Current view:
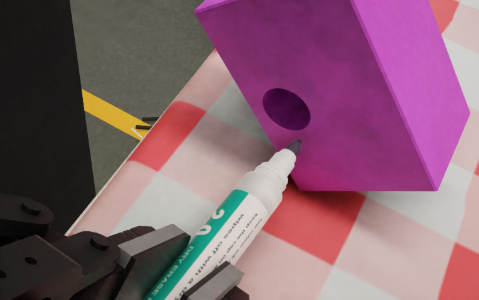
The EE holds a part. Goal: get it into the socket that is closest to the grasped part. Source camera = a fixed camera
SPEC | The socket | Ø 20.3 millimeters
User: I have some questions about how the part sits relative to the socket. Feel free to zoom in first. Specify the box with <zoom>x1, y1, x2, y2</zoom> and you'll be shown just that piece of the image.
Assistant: <zoom>210, 50, 430, 270</zoom>
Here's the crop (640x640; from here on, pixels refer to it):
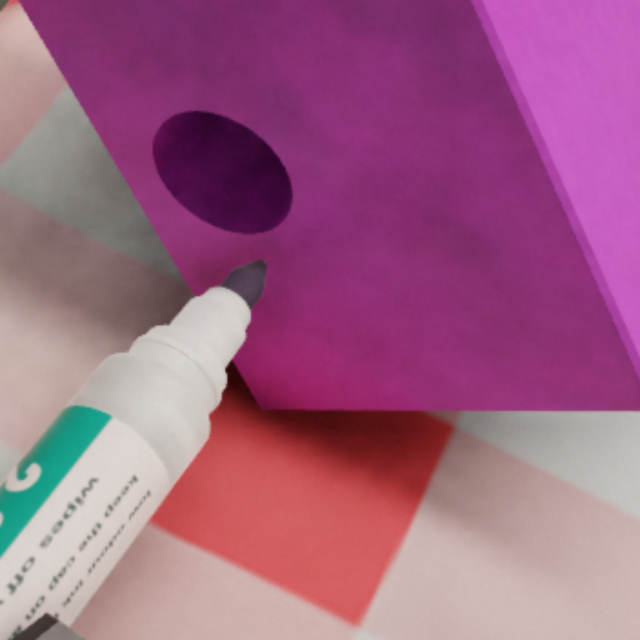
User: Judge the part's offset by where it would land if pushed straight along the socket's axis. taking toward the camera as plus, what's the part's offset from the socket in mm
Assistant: -7 mm
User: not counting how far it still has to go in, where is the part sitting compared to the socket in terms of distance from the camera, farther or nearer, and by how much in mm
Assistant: farther, 7 mm
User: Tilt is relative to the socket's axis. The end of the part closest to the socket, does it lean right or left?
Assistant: It leans right.
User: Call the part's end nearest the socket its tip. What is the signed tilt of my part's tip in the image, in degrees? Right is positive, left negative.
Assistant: 3°
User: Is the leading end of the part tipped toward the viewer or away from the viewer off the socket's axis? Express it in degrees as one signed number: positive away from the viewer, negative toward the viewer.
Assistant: -3
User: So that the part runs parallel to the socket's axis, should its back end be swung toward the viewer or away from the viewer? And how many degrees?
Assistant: 3 degrees toward
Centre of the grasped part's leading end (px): (262, 263)
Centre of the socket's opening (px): (221, 174)
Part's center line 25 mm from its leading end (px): (161, 392)
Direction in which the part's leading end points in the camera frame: [0.56, -0.65, 0.52]
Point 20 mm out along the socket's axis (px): (148, 274)
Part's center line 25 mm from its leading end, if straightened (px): (174, 394)
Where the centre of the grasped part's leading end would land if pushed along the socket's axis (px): (272, 248)
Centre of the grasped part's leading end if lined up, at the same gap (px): (210, 188)
